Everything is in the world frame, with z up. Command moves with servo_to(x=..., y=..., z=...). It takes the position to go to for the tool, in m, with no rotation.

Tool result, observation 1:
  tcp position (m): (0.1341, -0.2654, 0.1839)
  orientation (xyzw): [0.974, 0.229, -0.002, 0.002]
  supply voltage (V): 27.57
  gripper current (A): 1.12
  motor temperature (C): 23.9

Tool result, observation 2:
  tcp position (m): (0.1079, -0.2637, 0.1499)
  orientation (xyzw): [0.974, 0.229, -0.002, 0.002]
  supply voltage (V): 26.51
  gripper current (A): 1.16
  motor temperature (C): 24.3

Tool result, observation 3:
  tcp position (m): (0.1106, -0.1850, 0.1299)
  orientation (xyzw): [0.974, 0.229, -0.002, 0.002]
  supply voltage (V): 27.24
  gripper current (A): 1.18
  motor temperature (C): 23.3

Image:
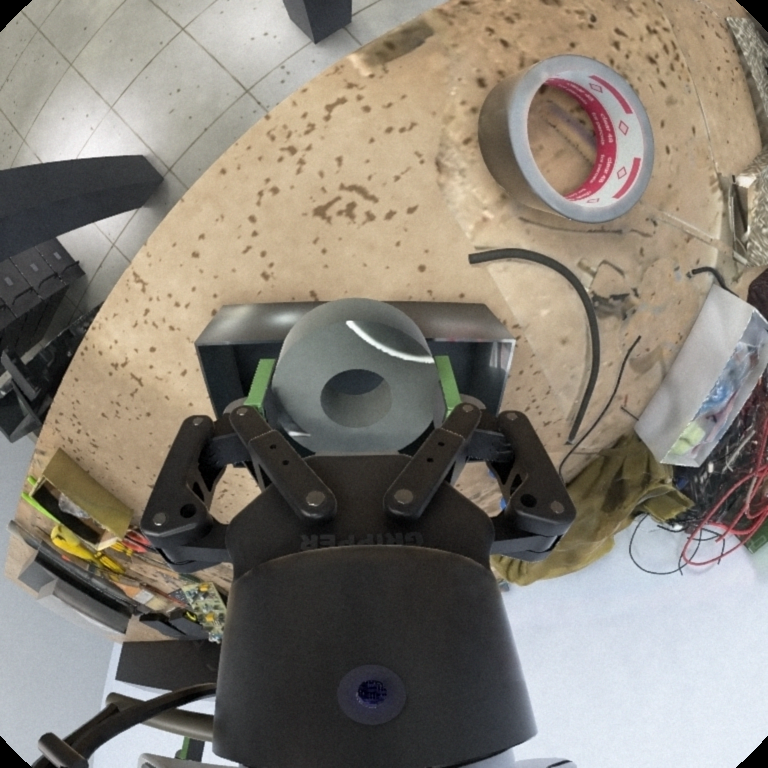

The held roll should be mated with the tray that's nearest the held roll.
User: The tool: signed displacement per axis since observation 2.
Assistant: (0.0027, 0.0787, -0.0200)

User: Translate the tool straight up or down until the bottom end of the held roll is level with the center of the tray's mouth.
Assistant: servo_to(x=0.1106, y=-0.1850, z=0.1247)

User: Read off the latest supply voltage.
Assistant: 27.24 V

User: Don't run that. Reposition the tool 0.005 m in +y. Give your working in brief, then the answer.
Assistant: Now at (0.1106, -0.1850, 0.1299)
Move by (0.0000, 0.0050, 0.0000)
x: 0.1106 + 0.0000 = 0.1106
y: -0.1850 + 0.0050 = -0.1800
z: 0.1299 + 0.0000 = 0.1299
Answer: servo_to(x=0.1106, y=-0.1800, z=0.1299)
